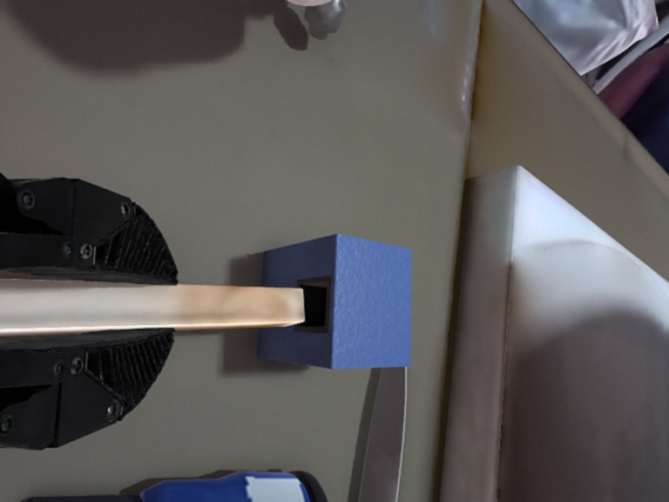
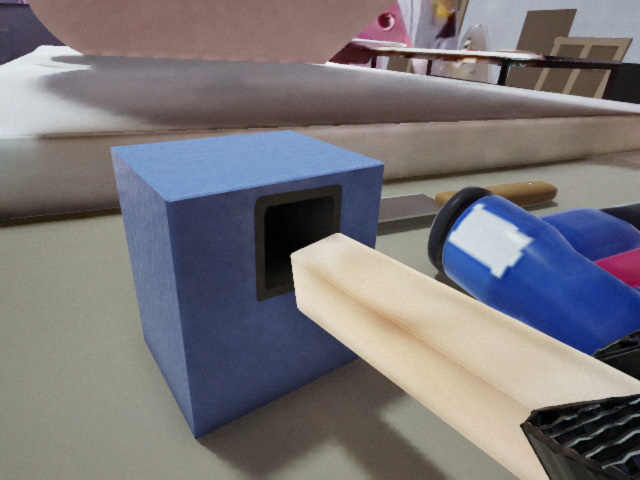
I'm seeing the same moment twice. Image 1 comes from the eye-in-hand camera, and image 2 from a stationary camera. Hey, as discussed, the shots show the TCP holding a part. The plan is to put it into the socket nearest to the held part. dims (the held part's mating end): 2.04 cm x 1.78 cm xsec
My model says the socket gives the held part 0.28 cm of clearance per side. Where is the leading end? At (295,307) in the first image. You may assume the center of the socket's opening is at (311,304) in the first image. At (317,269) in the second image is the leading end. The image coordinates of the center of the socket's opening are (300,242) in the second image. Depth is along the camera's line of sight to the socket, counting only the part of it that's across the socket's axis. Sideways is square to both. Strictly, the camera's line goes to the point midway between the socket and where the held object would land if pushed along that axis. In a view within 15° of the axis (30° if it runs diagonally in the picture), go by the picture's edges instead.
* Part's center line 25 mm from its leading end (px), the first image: (252,307)
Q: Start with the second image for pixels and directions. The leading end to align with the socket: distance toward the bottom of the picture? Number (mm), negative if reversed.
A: -4
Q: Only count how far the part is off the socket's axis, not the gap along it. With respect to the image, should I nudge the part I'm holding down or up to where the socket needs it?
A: up
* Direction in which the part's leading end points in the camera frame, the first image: [0.79, 0.08, 0.61]
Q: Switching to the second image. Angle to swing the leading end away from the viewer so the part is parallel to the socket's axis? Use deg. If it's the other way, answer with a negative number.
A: 3
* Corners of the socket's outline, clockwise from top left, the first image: (299,284), (327,281), (325,327), (297,326)
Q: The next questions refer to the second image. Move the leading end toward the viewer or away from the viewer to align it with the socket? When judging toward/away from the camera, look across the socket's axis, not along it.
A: Toward
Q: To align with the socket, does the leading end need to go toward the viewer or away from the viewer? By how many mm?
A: 6 mm toward
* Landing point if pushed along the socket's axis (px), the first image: (304,308)
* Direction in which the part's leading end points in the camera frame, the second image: [-0.63, -0.37, 0.68]
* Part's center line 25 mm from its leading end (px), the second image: (380,311)
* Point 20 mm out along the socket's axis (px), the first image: (279,302)
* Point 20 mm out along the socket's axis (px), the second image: (343,271)
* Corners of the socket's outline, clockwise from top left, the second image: (263,207), (334,193), (329,270), (265,291)
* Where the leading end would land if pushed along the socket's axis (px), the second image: (304,260)
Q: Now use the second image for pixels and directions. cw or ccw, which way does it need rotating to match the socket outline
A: cw
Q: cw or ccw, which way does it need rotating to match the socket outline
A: cw
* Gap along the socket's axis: 6 mm
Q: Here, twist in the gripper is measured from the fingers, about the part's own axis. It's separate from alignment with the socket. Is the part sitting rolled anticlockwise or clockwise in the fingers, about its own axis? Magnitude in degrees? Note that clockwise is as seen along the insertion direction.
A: 10° anticlockwise
